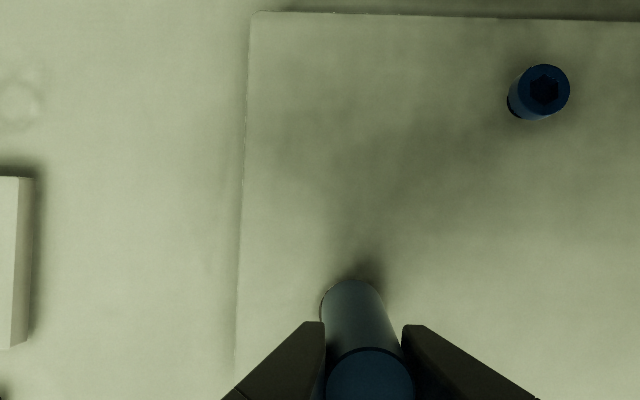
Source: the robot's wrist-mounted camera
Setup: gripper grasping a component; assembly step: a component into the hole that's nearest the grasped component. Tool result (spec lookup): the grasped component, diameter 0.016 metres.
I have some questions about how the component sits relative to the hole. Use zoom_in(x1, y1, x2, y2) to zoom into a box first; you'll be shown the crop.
zoom_in(230, 170, 460, 400)
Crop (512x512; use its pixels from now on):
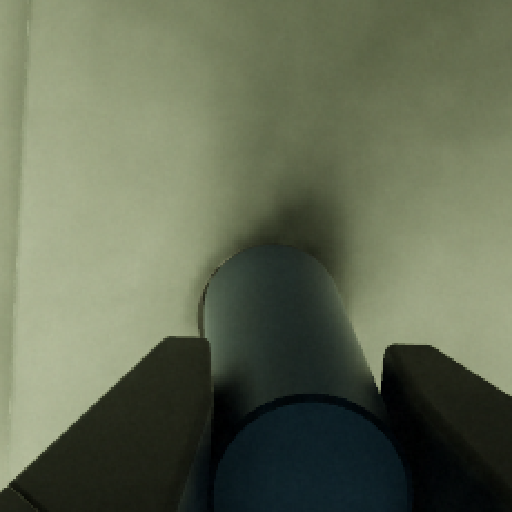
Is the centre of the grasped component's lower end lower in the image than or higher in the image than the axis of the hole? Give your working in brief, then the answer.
Leading end at (271, 308), hole at (269, 317)
Gap along the axis ≈ 5.1 mm
Pushed straight in, it lands at (270, 301)
Its miss has a component of 16.3 px up in the image
Scale that way ≈ 8.26 px/mm
Offset = 16.3 / 8.26 = 2.0 mm
So: higher
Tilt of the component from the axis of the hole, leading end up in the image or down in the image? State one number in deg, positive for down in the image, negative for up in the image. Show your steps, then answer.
Leading end at (271, 308)
30 mm back along its center line: (291, 403)
If it were straight, that would be at (278, 368)
The difference has a component of 35.9 px down in the image
At about 10.86 px/mm, that's 35.9 / 10.86 = 3.3 mm
Its tail end leans asin(3.3 / 30) = 6° that way, so its leading end points up in the image
So: -6
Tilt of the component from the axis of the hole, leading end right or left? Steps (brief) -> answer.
Leading end at (271, 308)
30 mm back along its center line: (291, 403)
If it were straight, that would be at (278, 368)
The difference has a component of 12.7 px right
At about 10.83 px/mm, that's 12.7 / 10.83 = 1.2 mm
Its tail end leans asin(1.2 / 30) = 2° that way, so its leading end points left
So: left
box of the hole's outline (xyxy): [198, 246, 340, 389]
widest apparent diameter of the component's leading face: 136 px
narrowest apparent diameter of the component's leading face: 132 px
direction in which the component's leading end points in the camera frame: [0.00, -0.09, 1.00]
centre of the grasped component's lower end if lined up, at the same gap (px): (269, 325)
